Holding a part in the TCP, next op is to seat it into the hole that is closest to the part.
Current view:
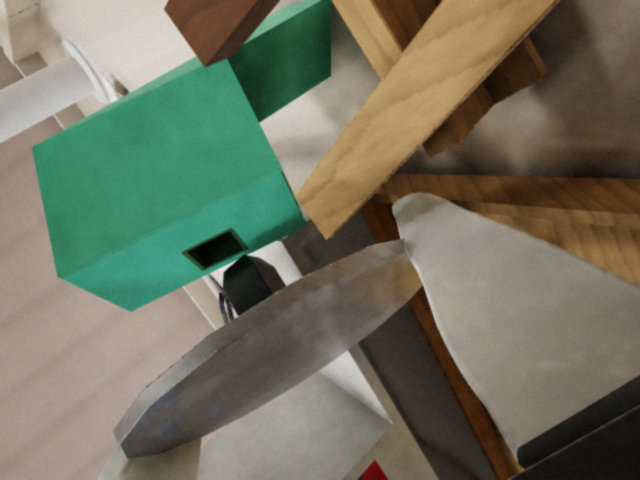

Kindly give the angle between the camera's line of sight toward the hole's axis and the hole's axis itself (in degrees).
61°
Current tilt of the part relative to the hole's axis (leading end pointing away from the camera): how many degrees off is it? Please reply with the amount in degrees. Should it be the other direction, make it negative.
-3
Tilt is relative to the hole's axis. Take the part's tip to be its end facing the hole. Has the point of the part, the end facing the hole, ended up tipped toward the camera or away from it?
Toward the camera
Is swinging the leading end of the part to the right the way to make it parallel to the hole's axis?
Yes
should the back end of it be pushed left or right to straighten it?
left
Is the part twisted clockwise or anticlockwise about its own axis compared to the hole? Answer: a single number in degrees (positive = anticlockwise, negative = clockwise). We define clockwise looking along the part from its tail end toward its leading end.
19
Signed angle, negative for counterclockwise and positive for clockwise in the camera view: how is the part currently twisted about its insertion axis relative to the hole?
-19°
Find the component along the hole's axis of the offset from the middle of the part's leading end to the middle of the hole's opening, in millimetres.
3 mm
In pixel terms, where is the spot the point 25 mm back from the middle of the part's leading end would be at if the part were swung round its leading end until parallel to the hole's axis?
(279, 359)
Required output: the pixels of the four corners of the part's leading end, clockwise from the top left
(219, 273), (243, 252), (262, 255), (238, 275)
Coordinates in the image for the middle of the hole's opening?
(216, 250)
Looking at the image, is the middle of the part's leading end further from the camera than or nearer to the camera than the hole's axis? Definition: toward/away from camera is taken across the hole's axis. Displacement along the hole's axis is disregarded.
Further
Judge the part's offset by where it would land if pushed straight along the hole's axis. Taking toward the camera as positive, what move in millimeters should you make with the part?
5 mm
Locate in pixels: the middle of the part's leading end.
(241, 264)
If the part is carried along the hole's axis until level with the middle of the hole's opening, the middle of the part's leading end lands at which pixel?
(236, 253)
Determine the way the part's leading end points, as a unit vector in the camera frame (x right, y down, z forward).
[-0.53, -0.77, 0.35]
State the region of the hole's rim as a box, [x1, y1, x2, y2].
[186, 231, 244, 268]
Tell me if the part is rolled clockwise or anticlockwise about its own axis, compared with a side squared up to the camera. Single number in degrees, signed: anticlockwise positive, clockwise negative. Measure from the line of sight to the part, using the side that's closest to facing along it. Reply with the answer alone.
25
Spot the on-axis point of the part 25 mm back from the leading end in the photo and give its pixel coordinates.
(294, 353)
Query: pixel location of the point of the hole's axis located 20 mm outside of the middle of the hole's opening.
(245, 326)
